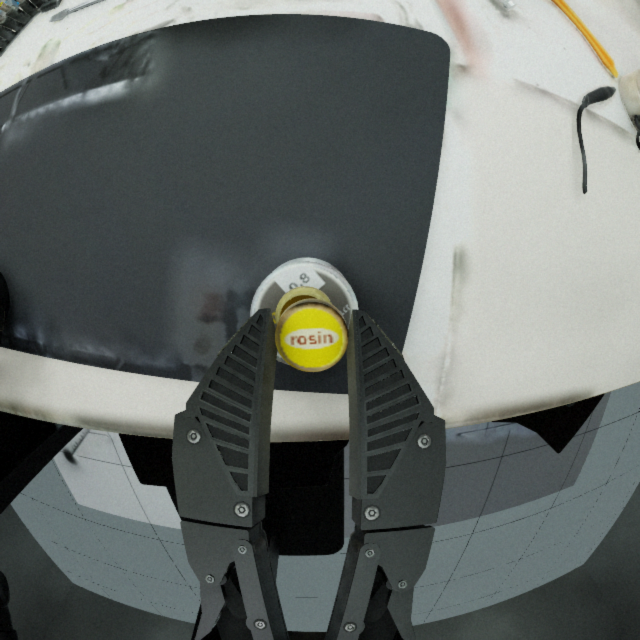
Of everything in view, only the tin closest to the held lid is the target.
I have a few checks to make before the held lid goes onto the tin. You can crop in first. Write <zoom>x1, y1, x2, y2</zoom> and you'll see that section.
<zoom>230, 280, 370, 420</zoom>
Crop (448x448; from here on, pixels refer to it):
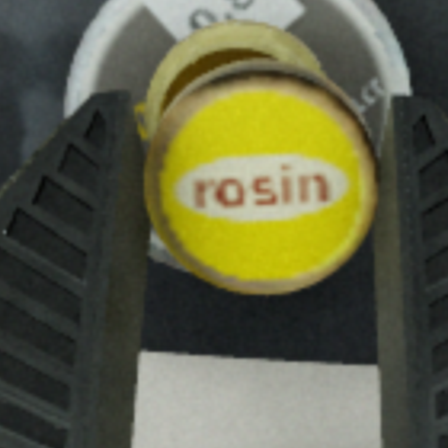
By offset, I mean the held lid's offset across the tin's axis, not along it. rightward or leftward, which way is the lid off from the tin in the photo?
rightward
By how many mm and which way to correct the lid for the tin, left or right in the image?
4.0 mm left
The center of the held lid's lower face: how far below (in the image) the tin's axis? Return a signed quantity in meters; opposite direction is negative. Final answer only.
+0.0006
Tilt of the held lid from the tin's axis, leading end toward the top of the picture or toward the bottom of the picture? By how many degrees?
Up, 0.6 degrees
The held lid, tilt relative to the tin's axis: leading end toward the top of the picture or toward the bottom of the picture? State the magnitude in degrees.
Up, 0.6 degrees
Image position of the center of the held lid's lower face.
(262, 170)
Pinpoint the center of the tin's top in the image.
(237, 127)
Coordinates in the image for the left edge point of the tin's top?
(149, 128)
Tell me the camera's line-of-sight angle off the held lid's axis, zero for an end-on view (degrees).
17.7 degrees
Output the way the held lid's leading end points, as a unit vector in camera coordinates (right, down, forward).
[0.00, -0.26, 0.96]
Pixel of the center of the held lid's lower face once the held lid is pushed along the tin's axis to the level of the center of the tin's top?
(264, 131)
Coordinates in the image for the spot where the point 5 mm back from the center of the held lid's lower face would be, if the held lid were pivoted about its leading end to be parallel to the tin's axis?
(262, 181)
